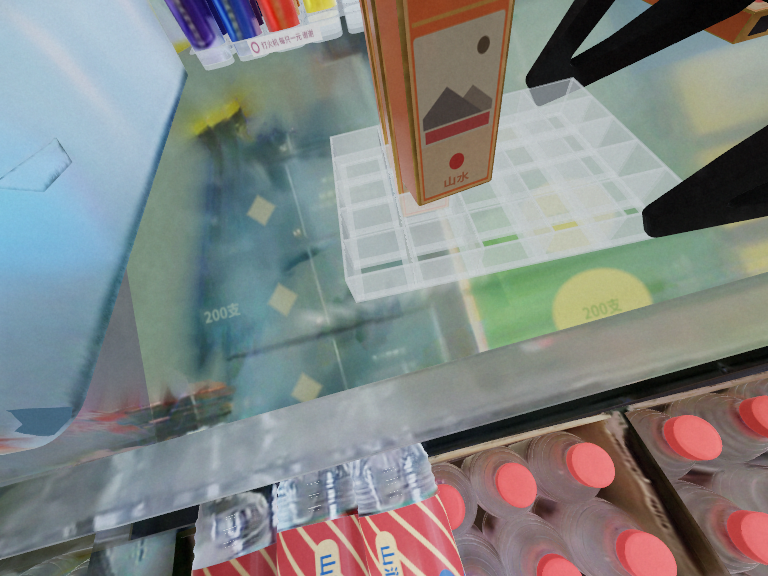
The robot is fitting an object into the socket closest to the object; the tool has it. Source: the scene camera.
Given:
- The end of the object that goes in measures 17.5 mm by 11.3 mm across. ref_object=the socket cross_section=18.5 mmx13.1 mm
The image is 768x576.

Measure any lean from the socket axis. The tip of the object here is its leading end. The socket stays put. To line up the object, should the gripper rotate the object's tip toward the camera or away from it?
Rotate the tip 5° away from the camera.
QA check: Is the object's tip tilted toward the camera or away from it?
The tip is tilted 5° toward the camera.
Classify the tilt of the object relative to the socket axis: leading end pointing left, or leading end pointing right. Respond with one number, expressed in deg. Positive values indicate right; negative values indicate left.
2
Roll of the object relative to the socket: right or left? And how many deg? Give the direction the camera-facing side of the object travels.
right, 9°
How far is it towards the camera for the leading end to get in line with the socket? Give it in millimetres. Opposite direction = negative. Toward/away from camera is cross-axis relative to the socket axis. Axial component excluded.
-0.4
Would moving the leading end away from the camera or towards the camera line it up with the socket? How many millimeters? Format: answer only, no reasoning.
away, 0.4 mm
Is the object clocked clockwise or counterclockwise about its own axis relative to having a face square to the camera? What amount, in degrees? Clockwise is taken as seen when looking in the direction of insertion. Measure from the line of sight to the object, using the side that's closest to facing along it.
counterclockwise, 24°
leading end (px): [445, 181]
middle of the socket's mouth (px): [442, 236]
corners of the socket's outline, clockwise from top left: [406, 227], [466, 213], [481, 247], [415, 261]
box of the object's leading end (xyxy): [401, 157, 492, 208]
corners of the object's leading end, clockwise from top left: [401, 181], [468, 157], [492, 182], [418, 208]
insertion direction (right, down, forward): [0.15, 0.51, 0.85]
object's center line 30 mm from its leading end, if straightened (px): [450, 14]
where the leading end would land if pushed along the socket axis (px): [443, 237]
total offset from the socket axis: 0.6 mm
